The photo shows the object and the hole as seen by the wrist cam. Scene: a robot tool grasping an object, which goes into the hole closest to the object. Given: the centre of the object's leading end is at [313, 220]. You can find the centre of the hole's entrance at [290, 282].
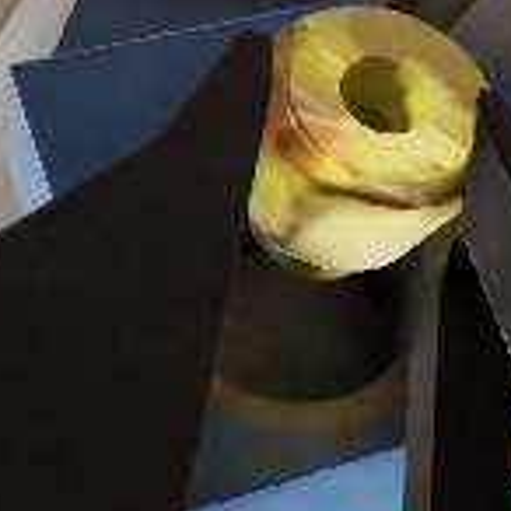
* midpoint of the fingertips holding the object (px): [353, 111]
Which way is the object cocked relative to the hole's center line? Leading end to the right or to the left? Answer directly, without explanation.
left
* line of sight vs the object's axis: 35°
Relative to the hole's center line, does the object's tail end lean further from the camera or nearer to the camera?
nearer
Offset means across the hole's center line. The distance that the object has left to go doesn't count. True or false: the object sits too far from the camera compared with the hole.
True
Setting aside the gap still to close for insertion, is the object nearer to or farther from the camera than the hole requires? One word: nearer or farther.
farther
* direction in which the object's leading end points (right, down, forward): [-0.25, 0.67, 0.70]
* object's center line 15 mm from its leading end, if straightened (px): [336, 125]
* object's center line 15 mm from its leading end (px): [358, 140]
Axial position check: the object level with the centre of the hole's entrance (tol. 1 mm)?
no
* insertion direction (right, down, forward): [-0.11, 0.75, 0.65]
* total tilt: 10°
